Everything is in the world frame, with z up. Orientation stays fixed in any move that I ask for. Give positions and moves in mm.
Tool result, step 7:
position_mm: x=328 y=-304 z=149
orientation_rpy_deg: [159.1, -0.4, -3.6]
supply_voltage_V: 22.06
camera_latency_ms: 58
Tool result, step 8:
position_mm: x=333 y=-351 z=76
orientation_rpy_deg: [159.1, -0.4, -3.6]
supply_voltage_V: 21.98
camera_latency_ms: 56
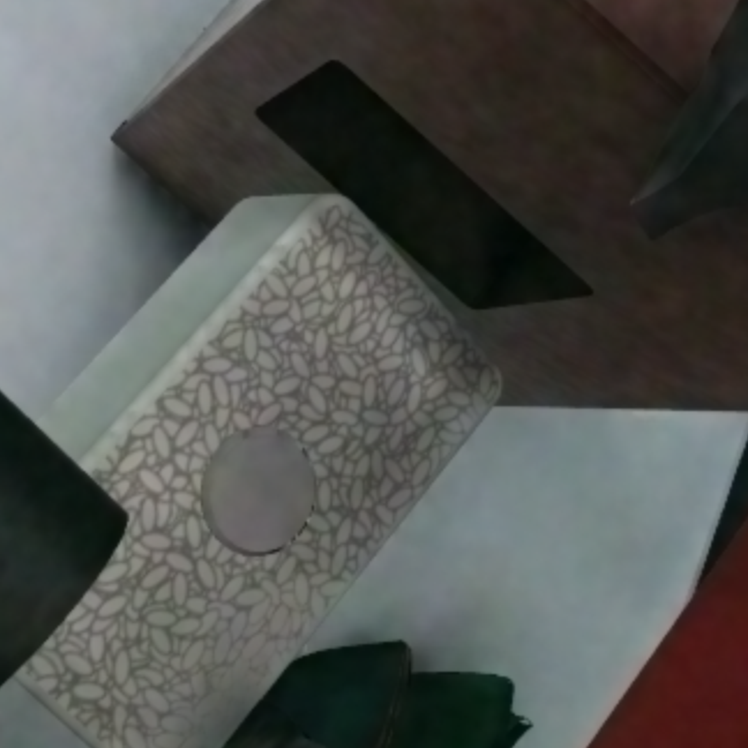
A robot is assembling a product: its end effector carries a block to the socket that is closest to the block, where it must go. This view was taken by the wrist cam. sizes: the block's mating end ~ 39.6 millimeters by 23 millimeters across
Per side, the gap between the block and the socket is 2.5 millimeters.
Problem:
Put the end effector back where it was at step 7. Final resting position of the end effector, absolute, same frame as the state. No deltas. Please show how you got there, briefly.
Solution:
Now at x=333 y=-351 z=76
Move by x=-5 y=47 z=73
x: 333 - 5 = 328
y: -351 + 47 = -304
z: 76 + 73 = 149
Final answer: x=328 y=-304 z=149
